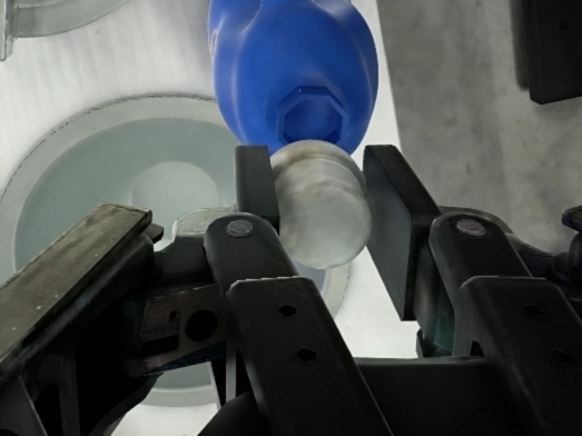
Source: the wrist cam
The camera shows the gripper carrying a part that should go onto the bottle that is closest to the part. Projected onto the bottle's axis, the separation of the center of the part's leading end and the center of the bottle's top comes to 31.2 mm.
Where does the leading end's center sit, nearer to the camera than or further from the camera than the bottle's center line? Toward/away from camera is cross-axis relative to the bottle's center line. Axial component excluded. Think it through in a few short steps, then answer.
Leading end at (309, 190), bottle at (312, 127)
Gap along the axis ≈ 31.2 mm
Pushed straight on, it lands at (294, 139)
Its miss has a component of 6.0 px further from the camera
Scale that way ≈ 3.39 px/mm
Offset = 6.0 / 3.39 = 1.8 mm
So: further

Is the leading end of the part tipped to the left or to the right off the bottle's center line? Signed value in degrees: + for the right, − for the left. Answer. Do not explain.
-3

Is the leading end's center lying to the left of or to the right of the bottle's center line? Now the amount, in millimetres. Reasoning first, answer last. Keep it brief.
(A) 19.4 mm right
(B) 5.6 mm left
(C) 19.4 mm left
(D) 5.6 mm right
Leading end at (309, 190), bottle at (312, 127)
Gap along the axis ≈ 31.2 mm
Pushed straight on, it lands at (294, 139)
Its miss has a component of 21.0 px to the left
Scale that way ≈ 3.72 px/mm
Offset = 21.0 / 3.72 = 5.6 mm
So: B

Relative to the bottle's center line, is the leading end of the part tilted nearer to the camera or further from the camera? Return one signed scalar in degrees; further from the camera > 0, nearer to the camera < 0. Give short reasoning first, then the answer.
Leading end at (309, 190)
20 mm back along its center line: (322, 220)
If it were straight, that would be at (321, 232)
The difference has a component of 10.3 px nearer to the camera
At about 4.22 px/mm, that's 10.3 / 4.22 = 2.4 mm
Its rear end leans asin(2.4 / 20) = 7° that way, so its leading end points further from the camera
So: 7
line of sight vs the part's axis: 20°
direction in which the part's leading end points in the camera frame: [0.02, -0.23, 0.97]
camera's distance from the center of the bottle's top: 20.8 cm
